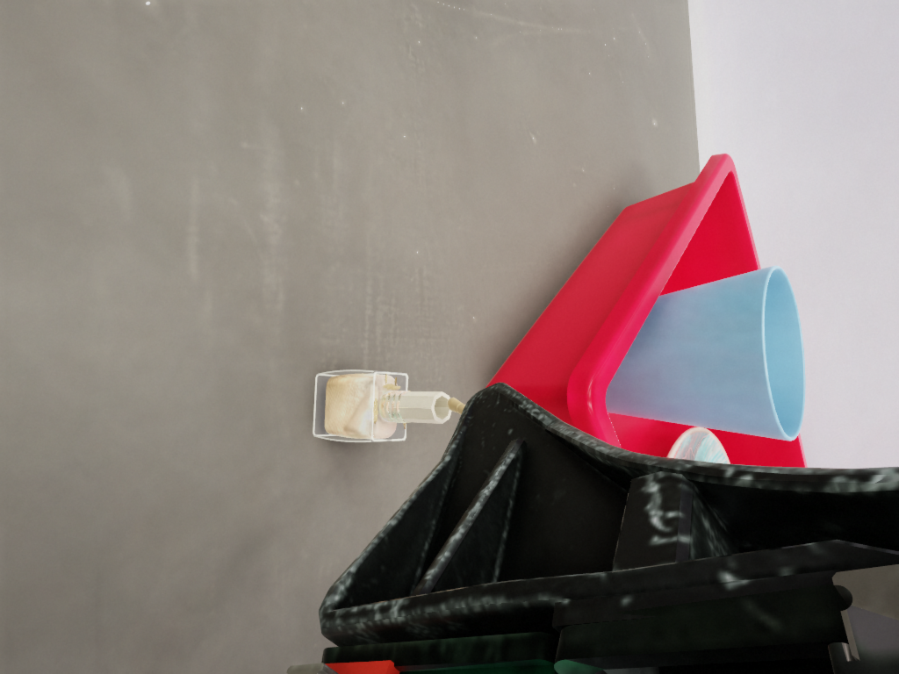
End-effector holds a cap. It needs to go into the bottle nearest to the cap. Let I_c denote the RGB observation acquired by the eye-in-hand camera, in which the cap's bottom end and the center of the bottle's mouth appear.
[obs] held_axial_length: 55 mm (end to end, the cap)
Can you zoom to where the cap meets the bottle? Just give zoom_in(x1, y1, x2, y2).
zoom_in(410, 360, 510, 460)
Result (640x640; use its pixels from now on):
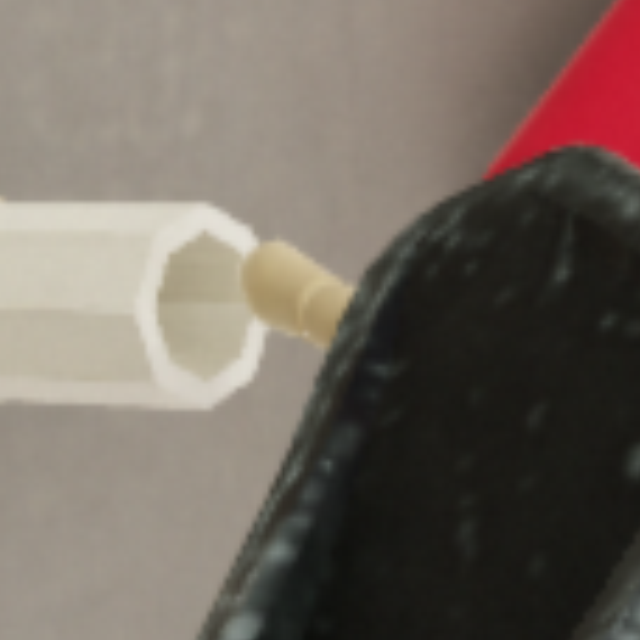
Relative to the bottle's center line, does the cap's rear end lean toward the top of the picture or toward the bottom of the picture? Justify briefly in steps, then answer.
Leading end at [251, 271]
10 mm back along its center line: [329, 313]
If it were straight, that would be at [392, 273]
The difference has a component of 41.6 px toward the bottom of the picture
At about 19.18 px/mm, that's 41.6 / 19.18 = 2.2 mm
Its rear end leans asin(2.2 / 10) = 13° that way, so its leading end points toward the top of the picture
So: down
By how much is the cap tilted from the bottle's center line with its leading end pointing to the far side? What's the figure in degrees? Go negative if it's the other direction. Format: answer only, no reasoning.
24
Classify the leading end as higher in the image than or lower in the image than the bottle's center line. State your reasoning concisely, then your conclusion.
Leading end at [251, 271], bottle at [205, 306]
Gap along the axis ≈ 3.2 mm
Pushed straight in, it lands at [207, 270]
Its miss has a component of 35.7 px toward the top of the picture
Scale that way ≈ 18.26 px/mm
Offset = 35.7 / 18.26 = 2.0 mm
So: higher
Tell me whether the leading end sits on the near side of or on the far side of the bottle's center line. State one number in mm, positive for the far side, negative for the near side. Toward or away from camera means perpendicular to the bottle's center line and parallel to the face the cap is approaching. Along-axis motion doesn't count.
0.1
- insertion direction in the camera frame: [-0.75, 0.07, 0.66]
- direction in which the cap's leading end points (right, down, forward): [-0.41, -0.12, 0.91]
